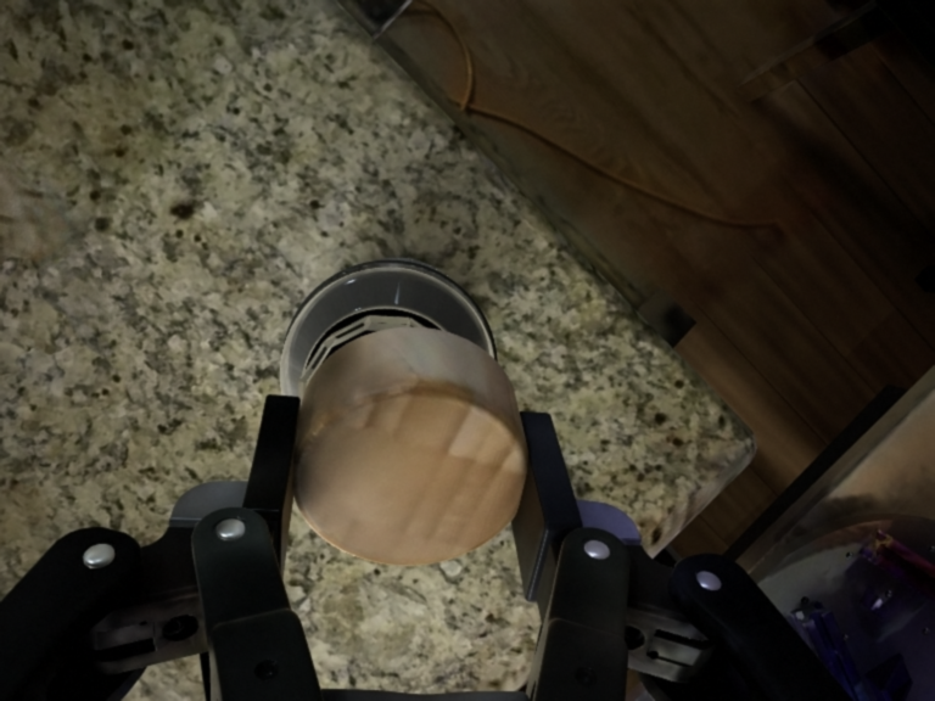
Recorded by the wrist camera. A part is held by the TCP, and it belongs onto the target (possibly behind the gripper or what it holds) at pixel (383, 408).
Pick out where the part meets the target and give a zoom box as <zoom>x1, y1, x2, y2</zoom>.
<zoom>260, 170, 700, 610</zoom>
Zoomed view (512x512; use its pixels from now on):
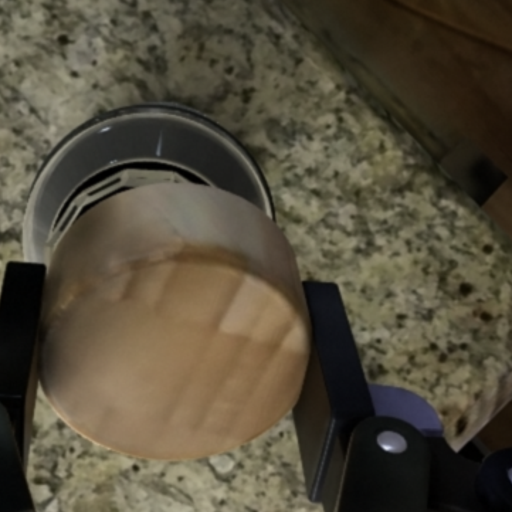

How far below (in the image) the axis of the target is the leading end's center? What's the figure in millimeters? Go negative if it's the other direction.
-0.7

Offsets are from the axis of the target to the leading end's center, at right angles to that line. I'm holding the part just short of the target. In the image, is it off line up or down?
up

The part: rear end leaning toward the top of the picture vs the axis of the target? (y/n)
No

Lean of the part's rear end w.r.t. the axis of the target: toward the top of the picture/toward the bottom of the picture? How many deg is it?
Down, 25°

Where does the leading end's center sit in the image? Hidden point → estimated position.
(174, 288)

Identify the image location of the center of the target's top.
(142, 276)

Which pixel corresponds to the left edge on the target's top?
(40, 278)

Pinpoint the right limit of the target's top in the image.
(243, 275)

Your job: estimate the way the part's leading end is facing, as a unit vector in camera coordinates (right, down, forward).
[-0.08, -0.54, 0.84]

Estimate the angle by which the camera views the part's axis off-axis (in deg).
37°

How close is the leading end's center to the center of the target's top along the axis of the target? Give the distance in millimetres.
Unclear when looking along the axis: probably 4 to 25 mm. A look from the side would settle it.

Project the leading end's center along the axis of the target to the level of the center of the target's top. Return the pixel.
(174, 273)
